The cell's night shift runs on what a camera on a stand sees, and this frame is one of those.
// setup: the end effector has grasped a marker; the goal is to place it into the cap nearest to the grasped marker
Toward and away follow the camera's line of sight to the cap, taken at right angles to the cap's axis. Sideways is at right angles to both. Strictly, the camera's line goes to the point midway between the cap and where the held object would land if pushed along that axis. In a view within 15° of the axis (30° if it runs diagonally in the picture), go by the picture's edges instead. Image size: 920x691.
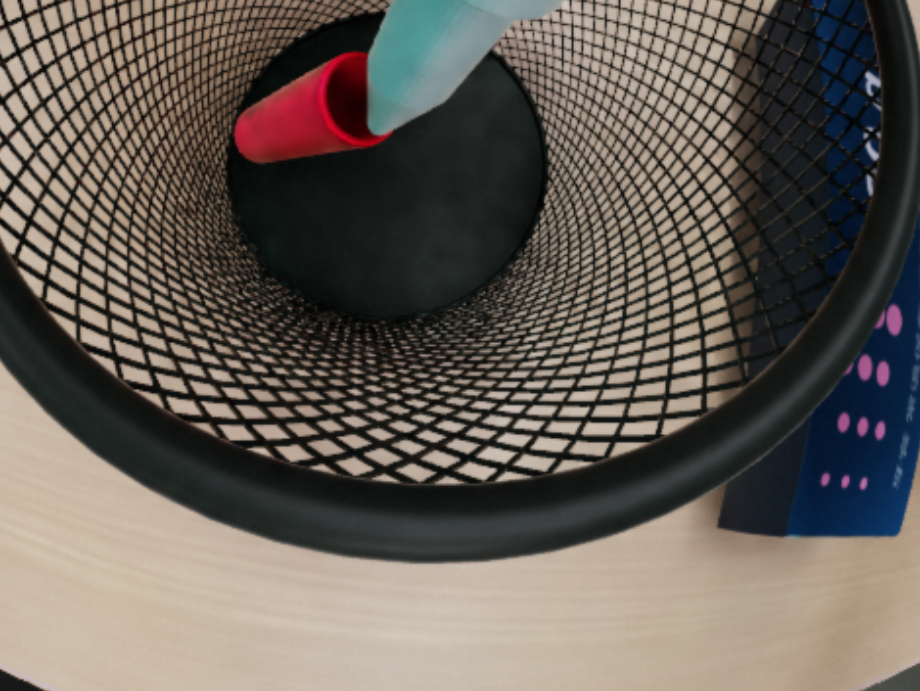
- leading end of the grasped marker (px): (377, 127)
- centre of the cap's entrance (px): (362, 98)
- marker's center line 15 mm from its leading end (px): (412, 69)
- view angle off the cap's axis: 35°
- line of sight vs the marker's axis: 32°
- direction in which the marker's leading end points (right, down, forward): [-0.39, 0.20, 0.90]
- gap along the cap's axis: 11.6 mm
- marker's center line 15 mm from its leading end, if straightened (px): (449, 111)
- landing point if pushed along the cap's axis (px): (336, 137)
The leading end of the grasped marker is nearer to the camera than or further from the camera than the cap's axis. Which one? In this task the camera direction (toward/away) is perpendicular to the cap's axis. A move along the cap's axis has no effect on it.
nearer
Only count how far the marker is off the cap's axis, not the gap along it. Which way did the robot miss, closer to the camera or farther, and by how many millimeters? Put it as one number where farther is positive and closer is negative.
-7.0 mm
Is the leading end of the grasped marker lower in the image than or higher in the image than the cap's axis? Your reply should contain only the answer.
lower
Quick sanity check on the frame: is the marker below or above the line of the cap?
Below
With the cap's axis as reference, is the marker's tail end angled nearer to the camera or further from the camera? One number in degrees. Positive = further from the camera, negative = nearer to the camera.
-11
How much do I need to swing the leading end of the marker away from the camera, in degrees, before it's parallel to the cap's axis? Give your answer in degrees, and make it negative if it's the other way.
-11
